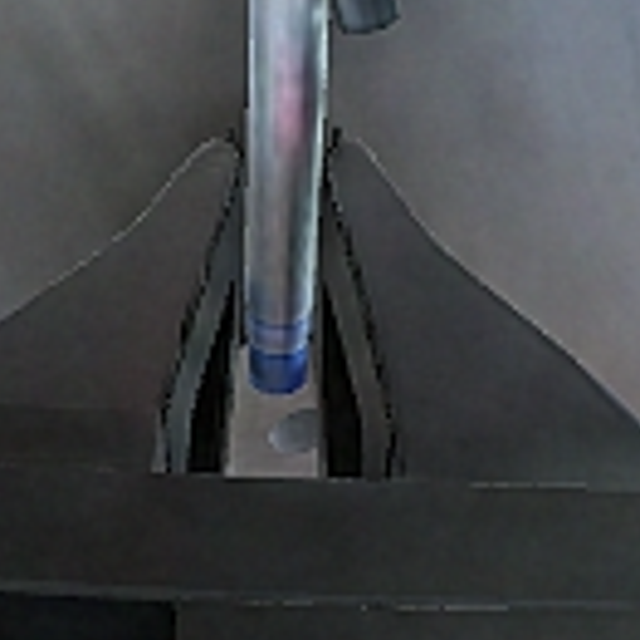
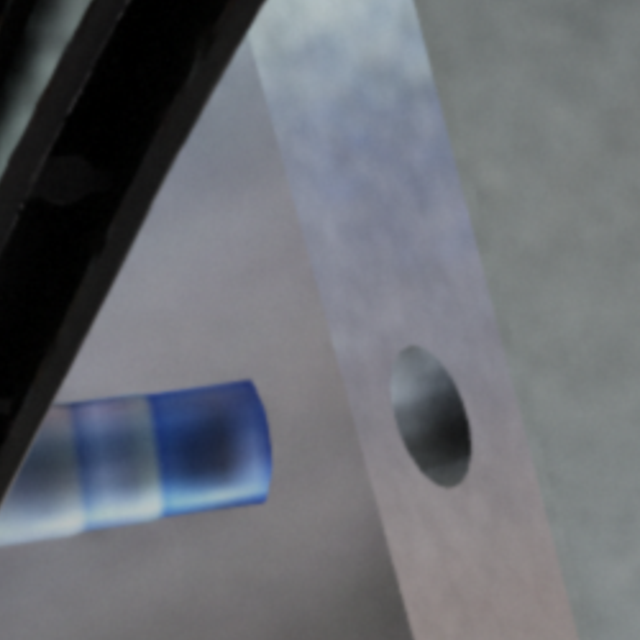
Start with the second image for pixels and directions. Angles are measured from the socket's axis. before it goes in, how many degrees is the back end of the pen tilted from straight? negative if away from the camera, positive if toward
-14°
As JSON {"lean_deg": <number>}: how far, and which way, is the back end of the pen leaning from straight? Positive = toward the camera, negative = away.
{"lean_deg": -14}
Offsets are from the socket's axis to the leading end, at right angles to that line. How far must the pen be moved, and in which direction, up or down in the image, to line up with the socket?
2 mm down
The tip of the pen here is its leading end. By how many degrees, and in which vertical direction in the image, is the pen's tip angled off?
11° down
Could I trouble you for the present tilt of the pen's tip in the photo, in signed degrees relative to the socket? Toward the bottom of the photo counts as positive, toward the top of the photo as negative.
+11°
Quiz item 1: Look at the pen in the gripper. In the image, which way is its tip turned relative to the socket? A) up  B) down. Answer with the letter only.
B
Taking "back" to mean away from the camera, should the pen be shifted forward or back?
back
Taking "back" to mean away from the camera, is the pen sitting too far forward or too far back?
too far forward
